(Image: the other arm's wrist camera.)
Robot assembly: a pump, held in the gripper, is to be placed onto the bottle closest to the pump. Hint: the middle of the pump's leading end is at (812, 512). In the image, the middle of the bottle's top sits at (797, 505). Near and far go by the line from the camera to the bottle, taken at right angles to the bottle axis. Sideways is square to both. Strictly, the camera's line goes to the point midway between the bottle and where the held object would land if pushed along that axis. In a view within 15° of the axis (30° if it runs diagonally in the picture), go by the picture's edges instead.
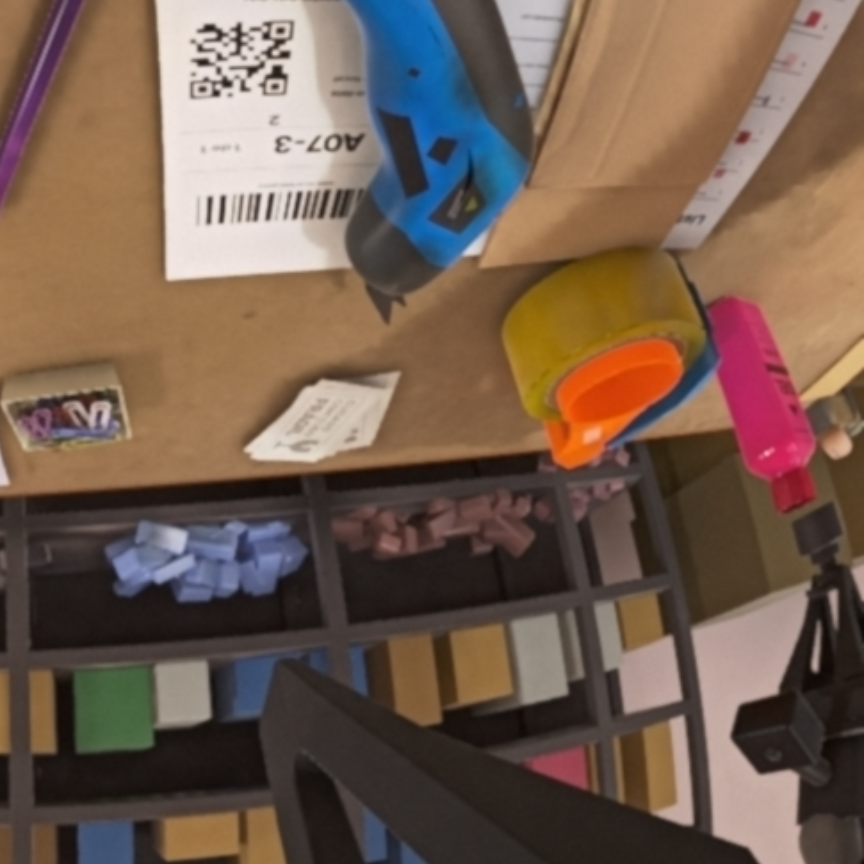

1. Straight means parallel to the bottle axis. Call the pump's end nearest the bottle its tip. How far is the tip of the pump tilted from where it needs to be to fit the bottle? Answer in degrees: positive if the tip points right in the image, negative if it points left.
-3°
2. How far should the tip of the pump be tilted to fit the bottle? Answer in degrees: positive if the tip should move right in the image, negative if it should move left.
+3°
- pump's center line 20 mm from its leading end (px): (822, 543)
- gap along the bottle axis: 6 mm
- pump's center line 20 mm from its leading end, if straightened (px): (820, 543)
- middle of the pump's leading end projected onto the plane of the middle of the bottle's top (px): (810, 503)
